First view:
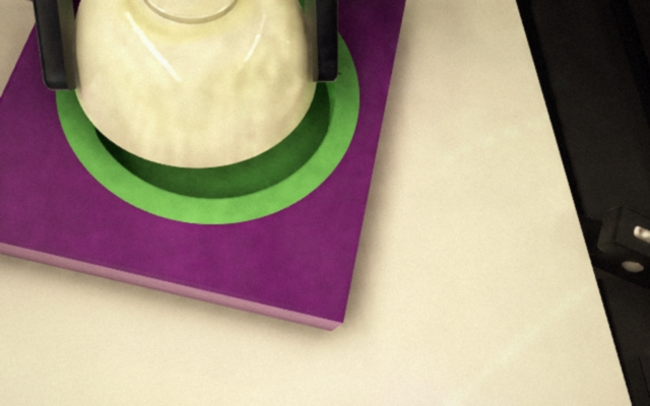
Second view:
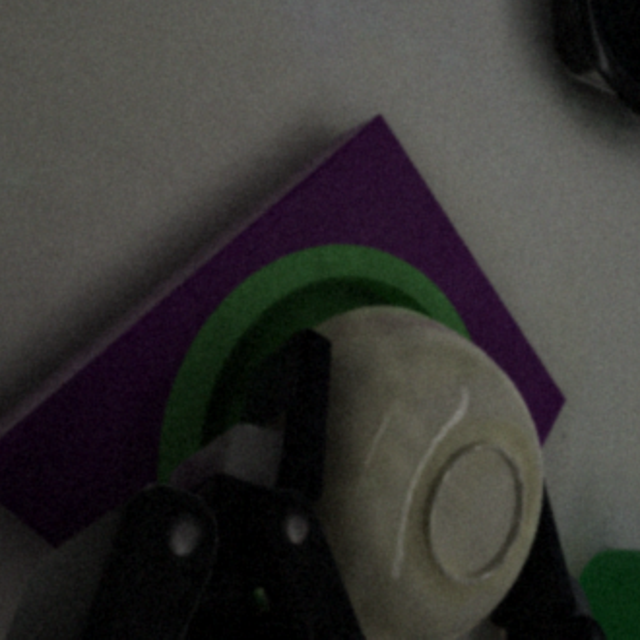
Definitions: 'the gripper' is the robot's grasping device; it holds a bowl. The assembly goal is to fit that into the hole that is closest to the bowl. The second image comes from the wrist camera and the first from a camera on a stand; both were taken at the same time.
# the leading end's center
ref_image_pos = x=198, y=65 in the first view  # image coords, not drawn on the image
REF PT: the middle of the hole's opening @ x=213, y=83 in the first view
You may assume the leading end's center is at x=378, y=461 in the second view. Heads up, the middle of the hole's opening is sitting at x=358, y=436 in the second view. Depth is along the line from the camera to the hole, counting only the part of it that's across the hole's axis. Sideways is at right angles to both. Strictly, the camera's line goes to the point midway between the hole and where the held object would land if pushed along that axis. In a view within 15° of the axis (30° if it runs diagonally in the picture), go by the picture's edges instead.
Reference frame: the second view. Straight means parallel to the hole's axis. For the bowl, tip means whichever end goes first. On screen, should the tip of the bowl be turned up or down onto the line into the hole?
down
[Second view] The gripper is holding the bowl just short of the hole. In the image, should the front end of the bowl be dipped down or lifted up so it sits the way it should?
down
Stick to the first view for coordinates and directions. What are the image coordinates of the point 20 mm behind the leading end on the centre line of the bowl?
x=194, y=25
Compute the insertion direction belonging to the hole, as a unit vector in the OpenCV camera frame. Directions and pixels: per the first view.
[-0.15, 0.32, 0.93]
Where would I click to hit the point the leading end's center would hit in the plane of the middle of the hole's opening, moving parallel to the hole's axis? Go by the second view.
x=365, y=457
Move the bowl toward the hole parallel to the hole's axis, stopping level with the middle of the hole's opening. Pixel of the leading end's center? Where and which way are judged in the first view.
x=199, y=73
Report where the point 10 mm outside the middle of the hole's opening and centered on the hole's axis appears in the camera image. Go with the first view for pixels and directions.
x=213, y=68
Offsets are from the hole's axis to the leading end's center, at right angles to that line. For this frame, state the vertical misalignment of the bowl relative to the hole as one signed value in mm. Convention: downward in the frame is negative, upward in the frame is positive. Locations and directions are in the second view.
-4.8 mm
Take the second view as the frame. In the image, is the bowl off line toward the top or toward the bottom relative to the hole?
Toward the bottom
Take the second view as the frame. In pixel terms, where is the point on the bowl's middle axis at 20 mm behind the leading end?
x=427, y=484
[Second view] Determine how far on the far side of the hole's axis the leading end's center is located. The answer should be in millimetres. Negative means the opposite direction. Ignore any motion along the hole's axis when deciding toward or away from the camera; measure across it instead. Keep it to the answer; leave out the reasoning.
4.0
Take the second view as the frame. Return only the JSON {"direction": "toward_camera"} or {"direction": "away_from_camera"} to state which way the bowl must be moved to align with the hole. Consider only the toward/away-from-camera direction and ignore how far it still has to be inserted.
{"direction": "toward_camera"}
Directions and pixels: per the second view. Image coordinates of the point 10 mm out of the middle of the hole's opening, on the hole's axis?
x=381, y=441
